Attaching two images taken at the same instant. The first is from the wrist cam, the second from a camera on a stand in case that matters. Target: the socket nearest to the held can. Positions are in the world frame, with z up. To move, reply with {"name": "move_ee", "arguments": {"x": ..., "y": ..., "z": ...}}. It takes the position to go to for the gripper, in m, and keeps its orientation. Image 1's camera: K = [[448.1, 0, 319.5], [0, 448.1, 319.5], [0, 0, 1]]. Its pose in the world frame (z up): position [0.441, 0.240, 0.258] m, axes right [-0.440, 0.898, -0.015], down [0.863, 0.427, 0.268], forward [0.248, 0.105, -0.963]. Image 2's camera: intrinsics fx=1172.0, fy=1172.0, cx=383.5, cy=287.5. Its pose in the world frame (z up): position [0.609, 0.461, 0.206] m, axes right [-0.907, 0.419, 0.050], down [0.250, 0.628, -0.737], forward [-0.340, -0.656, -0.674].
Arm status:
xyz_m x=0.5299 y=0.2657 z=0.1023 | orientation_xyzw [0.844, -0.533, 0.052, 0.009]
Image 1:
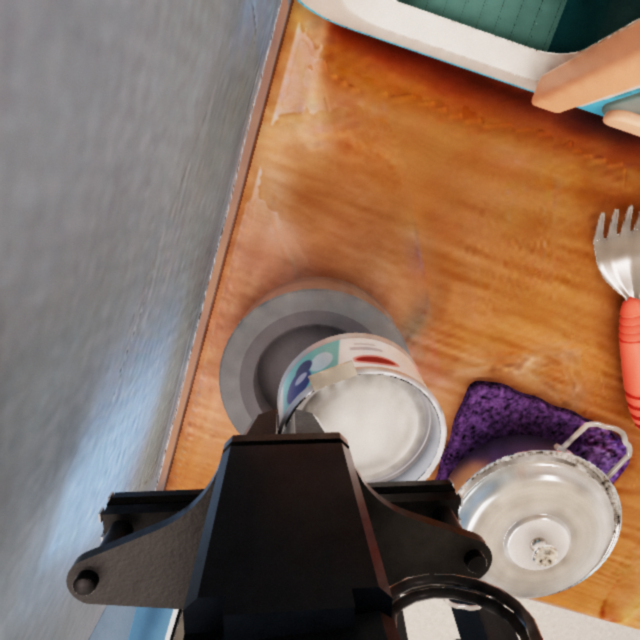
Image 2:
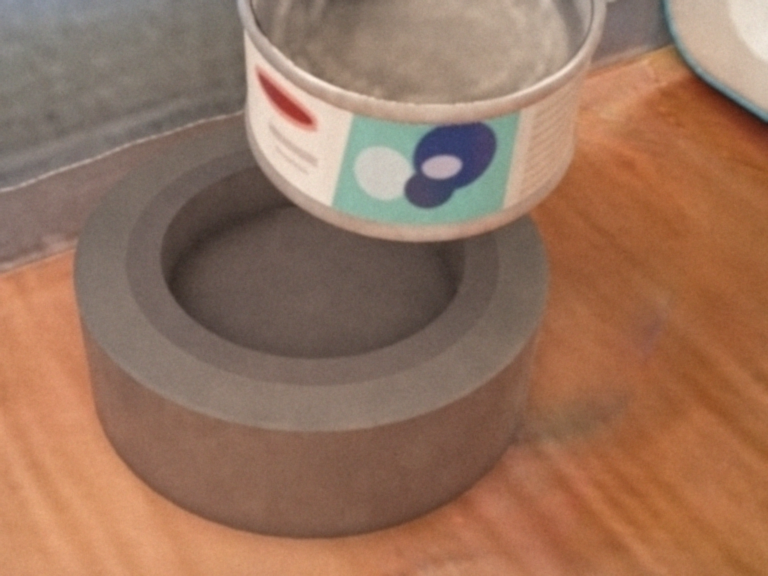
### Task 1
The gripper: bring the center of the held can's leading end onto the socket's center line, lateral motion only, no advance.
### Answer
{"name": "move_ee", "arguments": {"x": 0.5461, "y": 0.2553, "z": 0.1023}}
